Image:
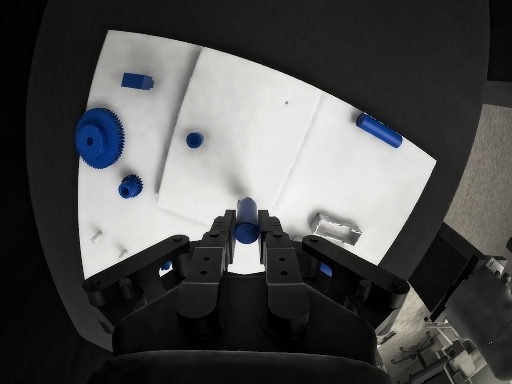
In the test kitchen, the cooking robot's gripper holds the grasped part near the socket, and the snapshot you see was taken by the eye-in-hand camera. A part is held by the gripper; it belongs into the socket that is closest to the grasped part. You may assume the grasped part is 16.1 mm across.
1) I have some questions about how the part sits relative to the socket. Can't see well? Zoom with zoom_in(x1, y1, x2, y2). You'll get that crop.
zoom_in(210, 150, 310, 250)
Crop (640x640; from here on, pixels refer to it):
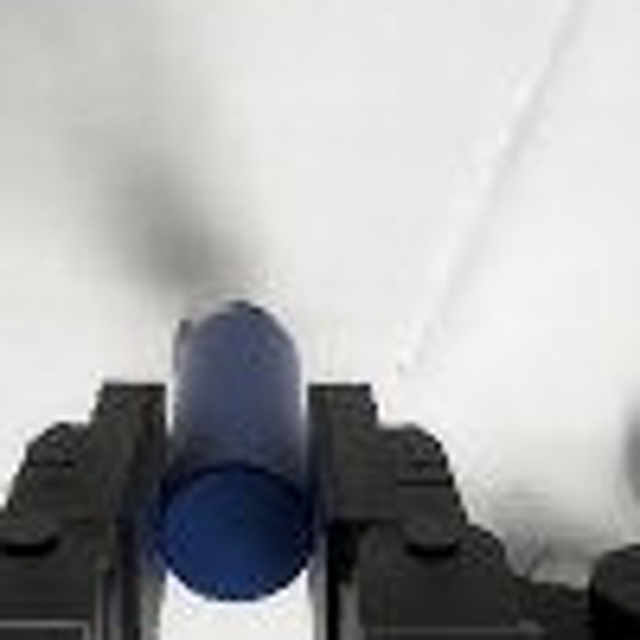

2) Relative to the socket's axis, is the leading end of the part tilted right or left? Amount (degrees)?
0°

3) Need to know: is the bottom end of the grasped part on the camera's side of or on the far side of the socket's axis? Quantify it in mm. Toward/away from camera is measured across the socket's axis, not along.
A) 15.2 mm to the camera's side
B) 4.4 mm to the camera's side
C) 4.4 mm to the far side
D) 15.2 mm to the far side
B

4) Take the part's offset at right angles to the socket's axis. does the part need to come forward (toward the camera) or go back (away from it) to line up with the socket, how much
back, 4.4 mm

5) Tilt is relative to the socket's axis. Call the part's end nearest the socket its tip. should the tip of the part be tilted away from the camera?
no
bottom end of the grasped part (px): [239, 366]
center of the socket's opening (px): [230, 355]
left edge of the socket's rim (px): [170, 352]
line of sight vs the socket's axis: 25°
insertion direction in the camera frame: [-0.01, -0.36, 0.93]
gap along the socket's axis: 12.6 mm
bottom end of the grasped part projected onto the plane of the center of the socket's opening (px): [241, 327]
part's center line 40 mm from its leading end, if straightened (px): [232, 523]
